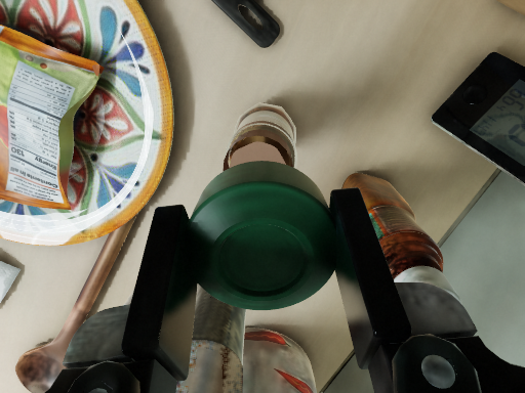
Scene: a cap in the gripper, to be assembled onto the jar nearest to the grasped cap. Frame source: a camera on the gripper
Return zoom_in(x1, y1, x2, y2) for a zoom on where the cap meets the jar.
zoom_in(100, 0, 390, 290)
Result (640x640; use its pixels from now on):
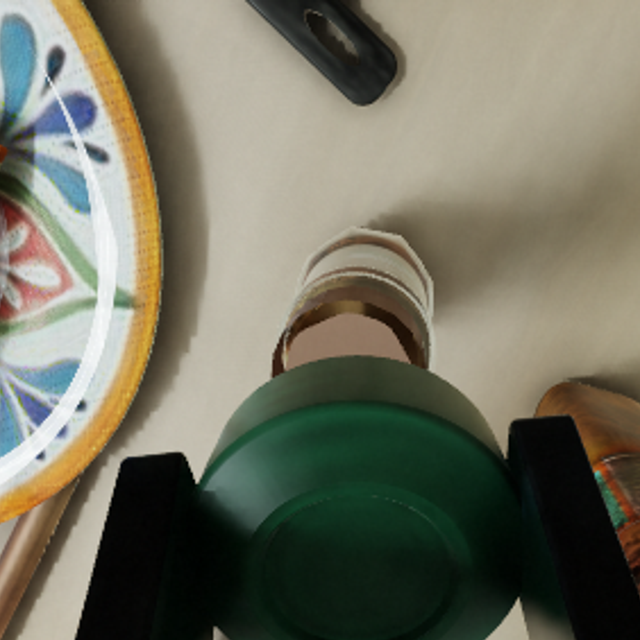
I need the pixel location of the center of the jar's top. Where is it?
(347, 377)
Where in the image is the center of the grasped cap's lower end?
(357, 490)
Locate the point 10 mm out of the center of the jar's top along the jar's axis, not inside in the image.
(344, 392)
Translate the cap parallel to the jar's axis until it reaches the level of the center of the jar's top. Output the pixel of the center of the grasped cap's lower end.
(372, 357)
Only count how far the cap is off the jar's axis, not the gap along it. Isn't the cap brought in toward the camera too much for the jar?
Yes
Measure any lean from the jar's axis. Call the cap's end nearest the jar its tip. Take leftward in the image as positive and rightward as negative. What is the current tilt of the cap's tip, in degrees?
4°
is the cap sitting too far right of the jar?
yes
